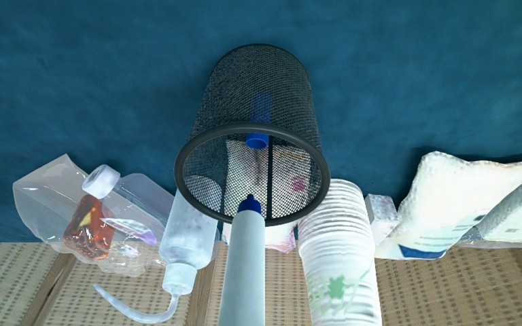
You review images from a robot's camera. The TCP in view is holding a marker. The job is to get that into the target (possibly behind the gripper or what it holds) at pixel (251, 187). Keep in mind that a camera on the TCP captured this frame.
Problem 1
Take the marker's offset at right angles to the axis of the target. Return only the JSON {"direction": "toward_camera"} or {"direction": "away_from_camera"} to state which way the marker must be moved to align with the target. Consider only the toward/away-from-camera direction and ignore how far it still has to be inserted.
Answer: {"direction": "toward_camera"}
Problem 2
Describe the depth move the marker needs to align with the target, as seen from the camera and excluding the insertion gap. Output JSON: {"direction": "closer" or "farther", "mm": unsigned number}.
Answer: {"direction": "closer", "mm": 4.5}
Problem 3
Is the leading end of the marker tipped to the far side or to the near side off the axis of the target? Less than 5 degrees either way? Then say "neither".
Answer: Far side
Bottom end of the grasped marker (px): (250, 196)
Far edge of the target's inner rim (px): (248, 225)
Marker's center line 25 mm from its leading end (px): (248, 224)
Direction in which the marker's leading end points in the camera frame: [0.01, -0.49, 0.87]
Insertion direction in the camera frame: [0.04, -0.72, 0.69]
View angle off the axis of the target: 51 degrees
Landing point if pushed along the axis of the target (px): (250, 191)
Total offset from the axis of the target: 4.5 mm
